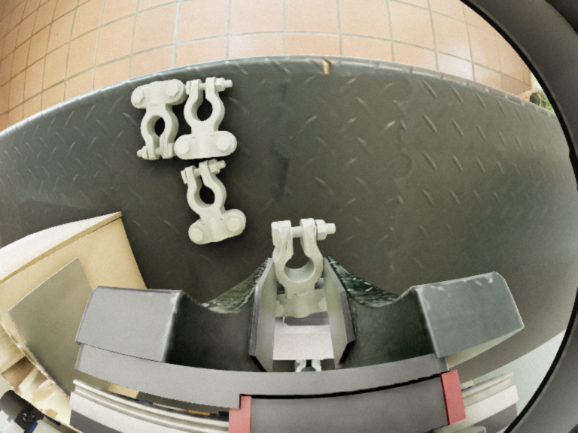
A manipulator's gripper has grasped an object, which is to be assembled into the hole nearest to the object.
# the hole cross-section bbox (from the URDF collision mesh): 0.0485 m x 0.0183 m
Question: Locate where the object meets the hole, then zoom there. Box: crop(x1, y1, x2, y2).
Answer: crop(210, 220, 400, 410)
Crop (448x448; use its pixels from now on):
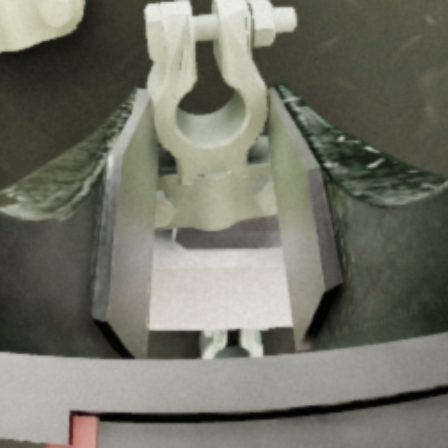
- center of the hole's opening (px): (259,222)
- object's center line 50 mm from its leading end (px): (205,49)
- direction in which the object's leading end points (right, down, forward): [0.05, 0.94, 0.34]
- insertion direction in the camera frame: [-0.02, 0.86, 0.52]
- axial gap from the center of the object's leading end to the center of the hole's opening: 4.7 mm
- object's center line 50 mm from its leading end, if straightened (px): (223,71)
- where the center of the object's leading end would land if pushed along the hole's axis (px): (211,221)
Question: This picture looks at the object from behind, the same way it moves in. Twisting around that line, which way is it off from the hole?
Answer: Counterclockwise.
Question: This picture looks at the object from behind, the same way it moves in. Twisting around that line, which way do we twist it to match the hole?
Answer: Clockwise.
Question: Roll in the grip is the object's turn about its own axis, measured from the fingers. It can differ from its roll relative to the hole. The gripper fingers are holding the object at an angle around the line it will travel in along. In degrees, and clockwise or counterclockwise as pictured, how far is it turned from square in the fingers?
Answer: 7 degrees, counterclockwise
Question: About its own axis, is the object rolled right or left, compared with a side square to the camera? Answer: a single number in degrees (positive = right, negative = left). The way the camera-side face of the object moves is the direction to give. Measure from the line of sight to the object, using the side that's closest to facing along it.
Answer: 7
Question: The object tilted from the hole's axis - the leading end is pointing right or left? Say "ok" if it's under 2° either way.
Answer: right
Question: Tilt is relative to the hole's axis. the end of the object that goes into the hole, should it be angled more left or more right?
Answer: left
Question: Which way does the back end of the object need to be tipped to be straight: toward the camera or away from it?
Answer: The back end needs to be tipped toward the camera.
